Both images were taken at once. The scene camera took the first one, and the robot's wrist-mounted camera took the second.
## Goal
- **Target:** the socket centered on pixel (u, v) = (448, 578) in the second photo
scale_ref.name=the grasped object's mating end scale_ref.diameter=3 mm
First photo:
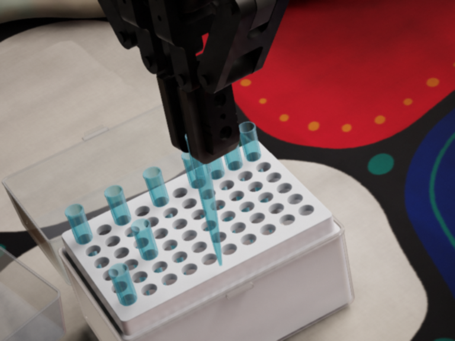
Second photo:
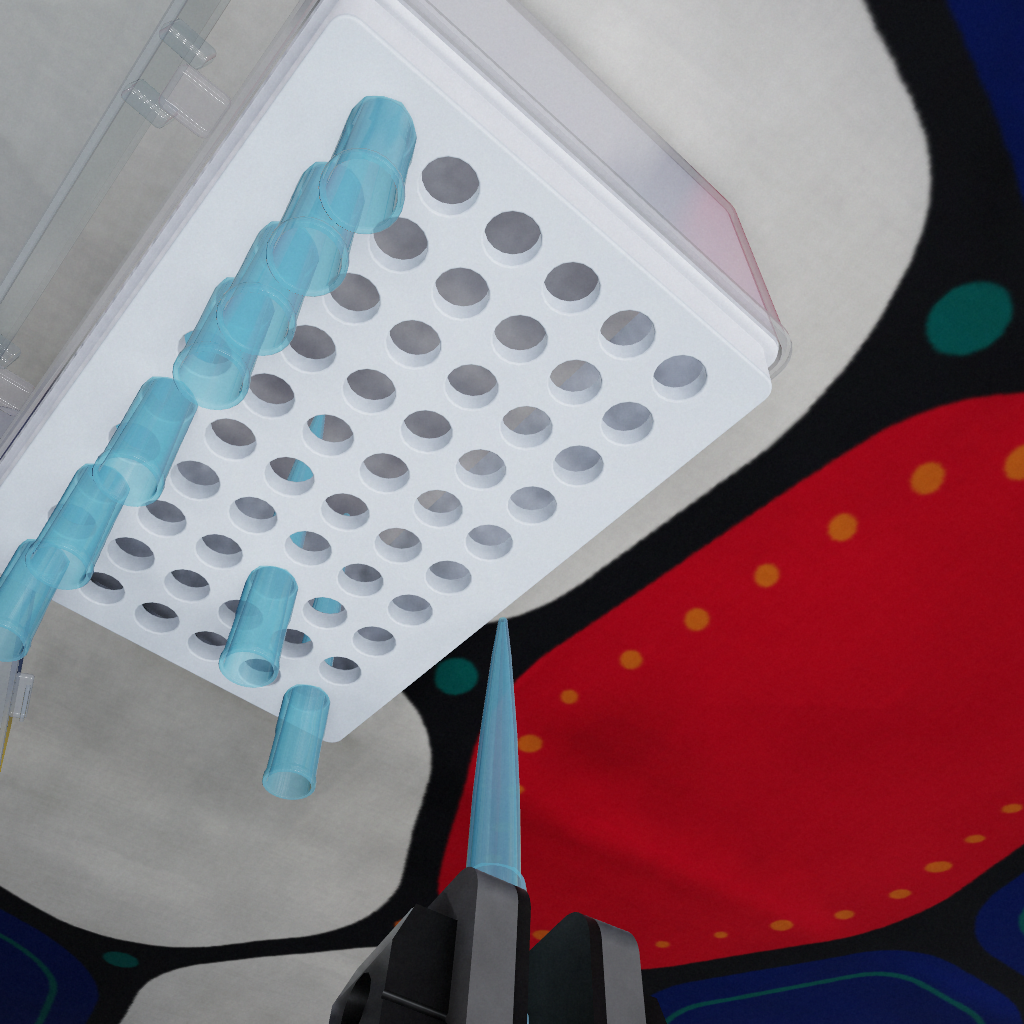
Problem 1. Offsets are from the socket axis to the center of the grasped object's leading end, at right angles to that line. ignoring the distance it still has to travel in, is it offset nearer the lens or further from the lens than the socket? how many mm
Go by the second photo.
further from the lens, 5.7 mm

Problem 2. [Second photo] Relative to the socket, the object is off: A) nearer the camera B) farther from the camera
B

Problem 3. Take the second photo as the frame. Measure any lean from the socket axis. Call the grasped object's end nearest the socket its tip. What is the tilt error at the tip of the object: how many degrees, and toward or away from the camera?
6° away from the camera

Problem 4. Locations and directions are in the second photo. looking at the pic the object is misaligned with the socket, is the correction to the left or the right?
to the left

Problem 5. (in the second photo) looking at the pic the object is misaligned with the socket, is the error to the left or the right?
to the right

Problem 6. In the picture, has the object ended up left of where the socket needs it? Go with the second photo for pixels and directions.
No
